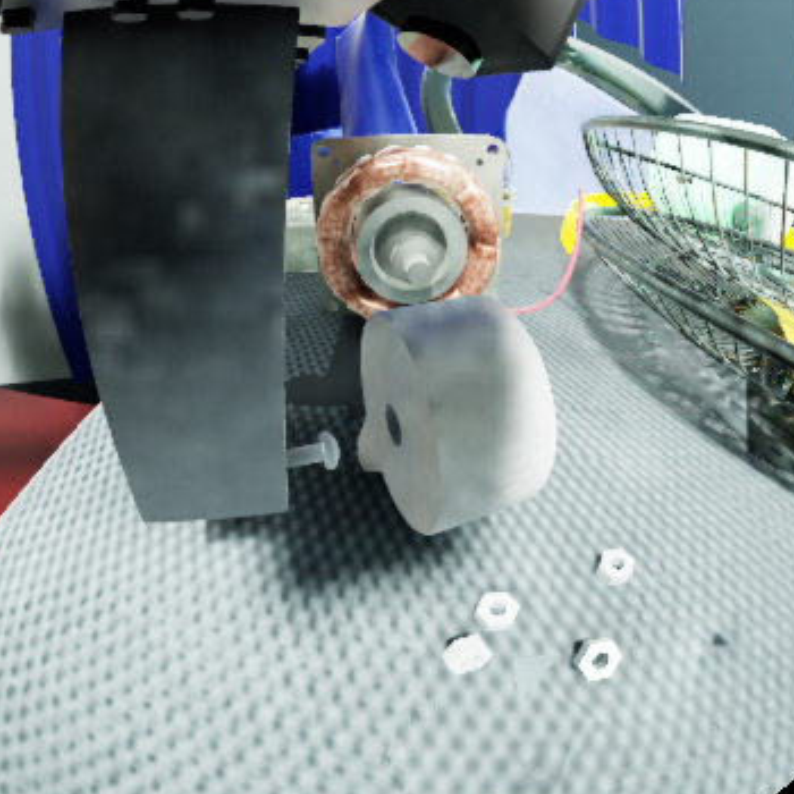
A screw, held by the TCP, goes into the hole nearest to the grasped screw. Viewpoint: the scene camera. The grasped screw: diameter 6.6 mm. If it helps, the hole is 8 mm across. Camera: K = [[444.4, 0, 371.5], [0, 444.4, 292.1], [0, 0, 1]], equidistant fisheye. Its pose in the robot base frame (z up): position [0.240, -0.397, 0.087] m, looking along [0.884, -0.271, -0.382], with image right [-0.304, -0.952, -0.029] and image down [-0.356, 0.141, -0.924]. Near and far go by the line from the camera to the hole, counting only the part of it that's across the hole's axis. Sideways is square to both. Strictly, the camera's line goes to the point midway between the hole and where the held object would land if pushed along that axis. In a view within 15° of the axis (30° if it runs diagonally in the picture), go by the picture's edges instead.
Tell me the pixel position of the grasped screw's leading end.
(337, 448)

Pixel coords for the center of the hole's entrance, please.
(393, 425)

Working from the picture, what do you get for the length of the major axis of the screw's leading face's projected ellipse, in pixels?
37

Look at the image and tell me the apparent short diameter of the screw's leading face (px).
5

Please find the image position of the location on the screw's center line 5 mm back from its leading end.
(309, 454)

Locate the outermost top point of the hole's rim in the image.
(387, 403)

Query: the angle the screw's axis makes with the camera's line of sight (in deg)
82.1

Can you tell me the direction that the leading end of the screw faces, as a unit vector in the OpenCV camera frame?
[0.95, -0.15, 0.28]

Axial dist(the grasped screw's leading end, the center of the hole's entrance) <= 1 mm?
no

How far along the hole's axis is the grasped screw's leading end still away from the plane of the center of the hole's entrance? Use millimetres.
10.1 mm

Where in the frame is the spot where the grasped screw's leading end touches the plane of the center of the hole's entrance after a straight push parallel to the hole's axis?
(392, 436)

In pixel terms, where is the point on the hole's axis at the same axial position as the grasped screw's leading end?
(337, 437)

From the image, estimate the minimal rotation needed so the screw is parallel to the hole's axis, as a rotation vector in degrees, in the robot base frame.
[0, 0, 0]

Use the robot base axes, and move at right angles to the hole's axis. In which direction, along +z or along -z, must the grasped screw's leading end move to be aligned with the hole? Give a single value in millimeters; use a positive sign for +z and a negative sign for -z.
+3.0

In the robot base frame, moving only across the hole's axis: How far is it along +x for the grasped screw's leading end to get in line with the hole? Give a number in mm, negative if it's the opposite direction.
-0.6

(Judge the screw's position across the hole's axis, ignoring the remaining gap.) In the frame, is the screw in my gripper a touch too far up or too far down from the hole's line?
down

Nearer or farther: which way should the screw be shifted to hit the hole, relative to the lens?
Nearer

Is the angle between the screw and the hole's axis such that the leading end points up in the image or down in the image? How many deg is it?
0.4 degrees up

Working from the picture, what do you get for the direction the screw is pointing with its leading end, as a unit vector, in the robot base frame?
[0.01, -1.00, 0.00]

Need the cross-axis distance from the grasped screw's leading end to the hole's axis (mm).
3.0
